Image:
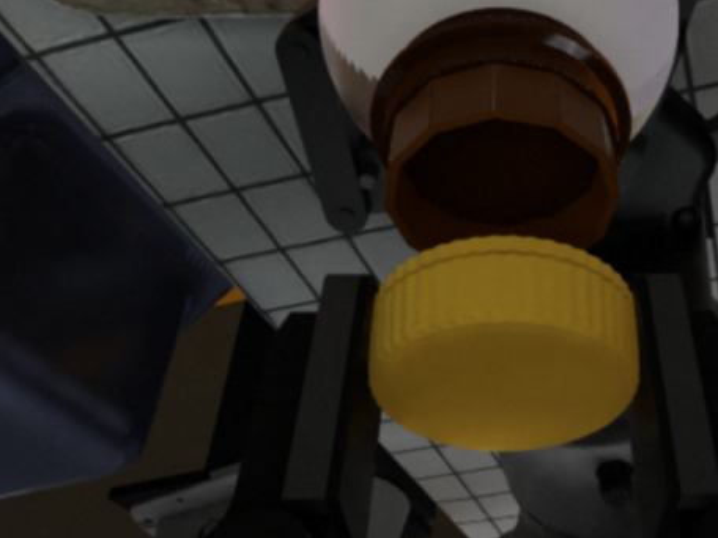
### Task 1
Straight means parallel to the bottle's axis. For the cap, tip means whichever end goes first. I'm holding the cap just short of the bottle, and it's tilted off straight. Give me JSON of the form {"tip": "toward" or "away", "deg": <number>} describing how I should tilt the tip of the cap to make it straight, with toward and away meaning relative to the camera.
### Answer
{"tip": "away", "deg": 2.2}

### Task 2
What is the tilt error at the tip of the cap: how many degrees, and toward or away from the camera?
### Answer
2.2° toward the camera

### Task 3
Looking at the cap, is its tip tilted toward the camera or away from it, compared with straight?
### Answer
toward

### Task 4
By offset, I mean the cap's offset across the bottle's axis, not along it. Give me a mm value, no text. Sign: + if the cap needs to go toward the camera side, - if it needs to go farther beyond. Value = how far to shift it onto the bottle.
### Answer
15.9

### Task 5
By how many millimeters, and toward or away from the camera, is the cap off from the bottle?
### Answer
15.9 mm away from the camera.
